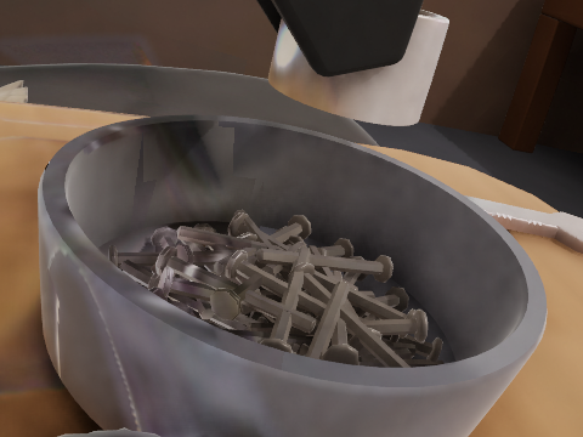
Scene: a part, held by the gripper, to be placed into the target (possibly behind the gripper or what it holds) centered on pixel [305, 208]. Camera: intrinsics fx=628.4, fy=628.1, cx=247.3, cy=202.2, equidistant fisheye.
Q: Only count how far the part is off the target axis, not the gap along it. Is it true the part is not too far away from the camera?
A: No
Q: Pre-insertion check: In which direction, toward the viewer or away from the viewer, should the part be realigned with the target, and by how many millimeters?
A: Toward the viewer, 30.1 mm
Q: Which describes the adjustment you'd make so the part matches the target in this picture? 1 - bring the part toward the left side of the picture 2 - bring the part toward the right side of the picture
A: 1
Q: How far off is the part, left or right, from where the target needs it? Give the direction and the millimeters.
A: 0.9 mm right
